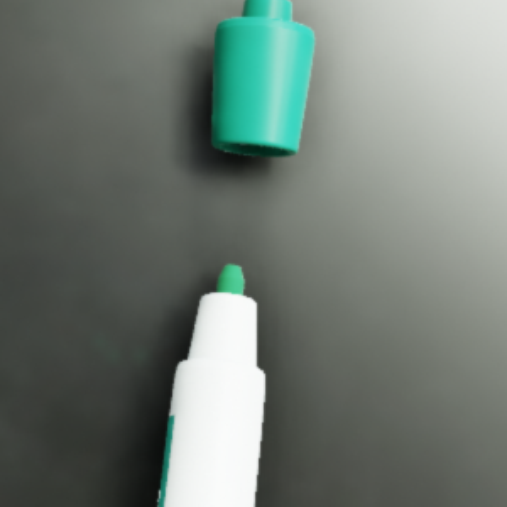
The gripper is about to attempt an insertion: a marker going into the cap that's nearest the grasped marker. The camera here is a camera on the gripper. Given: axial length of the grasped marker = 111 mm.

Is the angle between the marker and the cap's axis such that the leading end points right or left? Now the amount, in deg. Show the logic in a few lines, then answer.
Leading end at [232, 266]
30 mm back along its center line: [216, 415]
If it were straight, that would be at [214, 417]
The difference has a component of 1.0 px right
At about 5.14 px/mm, that's 1.0 / 5.14 = 0.2 mm
Its back end leans asin(0.2 / 30) = 0° that way
Answer: 0°
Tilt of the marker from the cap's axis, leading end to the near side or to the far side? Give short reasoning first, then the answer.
If it were straight, the marker would be seen about 88° from end-on
It's seen about 72° from end-on
Its back end leans 88 - 72 = 16° to the near side, so its leading end points to the far side
Answer: far side
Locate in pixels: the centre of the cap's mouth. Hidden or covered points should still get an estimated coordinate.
[254, 150]
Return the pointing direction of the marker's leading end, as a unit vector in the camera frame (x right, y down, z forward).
[0.12, -0.97, 0.21]
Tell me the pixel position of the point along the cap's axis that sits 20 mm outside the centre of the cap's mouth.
[242, 253]
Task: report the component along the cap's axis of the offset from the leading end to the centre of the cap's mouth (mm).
22.6
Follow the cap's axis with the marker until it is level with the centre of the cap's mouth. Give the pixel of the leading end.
[246, 151]
